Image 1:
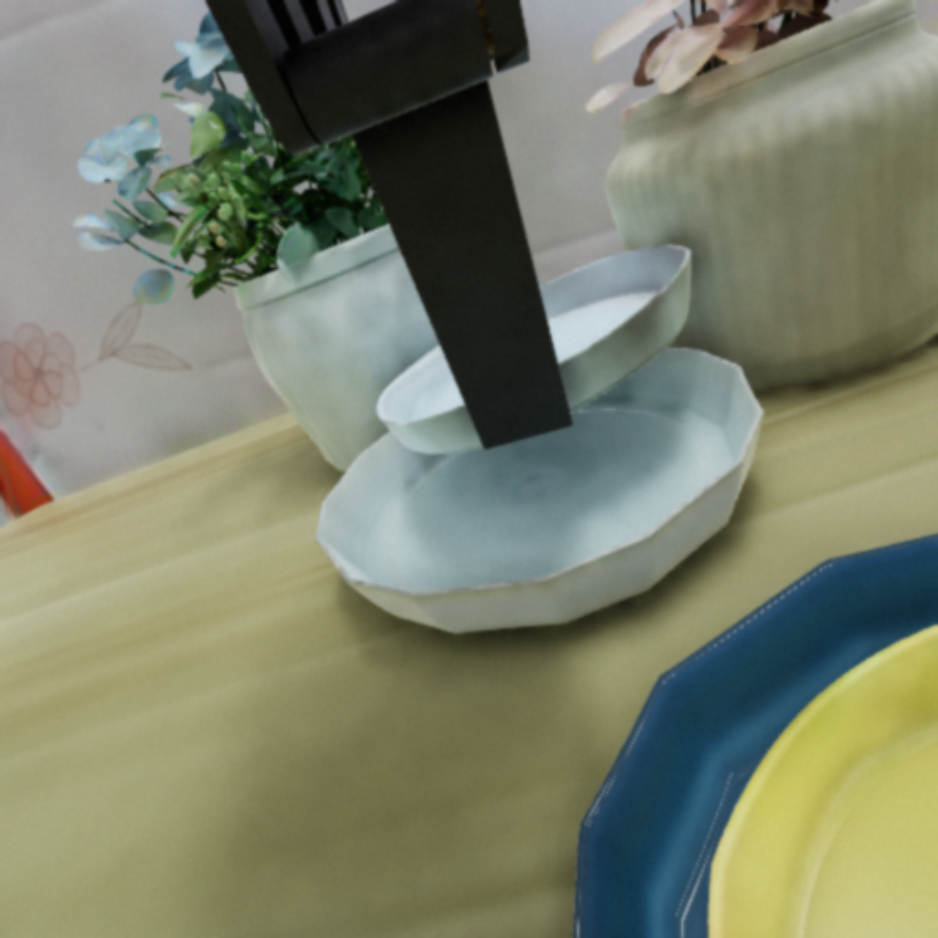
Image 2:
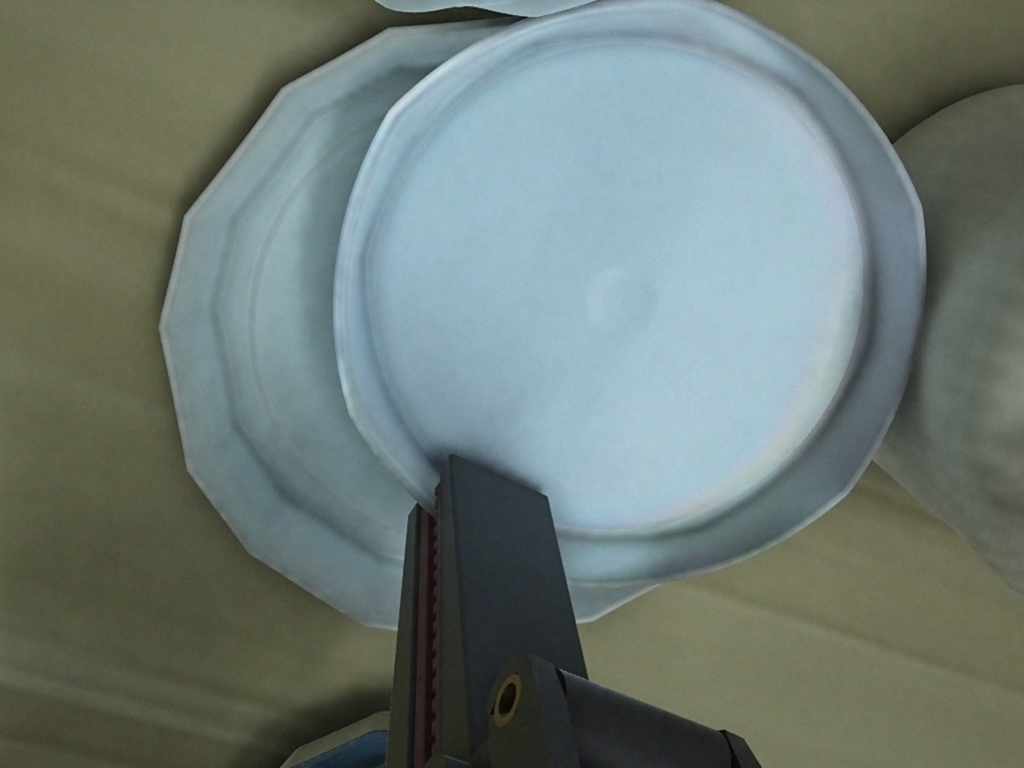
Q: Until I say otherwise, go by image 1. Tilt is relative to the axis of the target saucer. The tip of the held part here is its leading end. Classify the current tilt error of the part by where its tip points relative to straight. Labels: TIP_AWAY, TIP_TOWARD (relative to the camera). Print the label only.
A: TIP_TOWARD
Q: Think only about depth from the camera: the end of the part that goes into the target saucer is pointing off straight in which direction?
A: Toward the camera
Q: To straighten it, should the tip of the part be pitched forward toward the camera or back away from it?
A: The tip should be pitched back away from the camera.
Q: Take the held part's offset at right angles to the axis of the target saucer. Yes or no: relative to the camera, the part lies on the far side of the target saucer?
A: Yes
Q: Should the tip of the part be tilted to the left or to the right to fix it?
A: The tip should be tilted to the left.
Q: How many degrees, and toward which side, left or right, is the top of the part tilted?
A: 8 degrees, left
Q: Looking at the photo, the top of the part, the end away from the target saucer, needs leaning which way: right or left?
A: right
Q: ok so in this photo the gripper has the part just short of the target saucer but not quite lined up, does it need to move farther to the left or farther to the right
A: farther to the left
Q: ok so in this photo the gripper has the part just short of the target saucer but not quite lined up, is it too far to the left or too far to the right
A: too far to the right
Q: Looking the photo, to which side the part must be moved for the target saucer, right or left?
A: Left
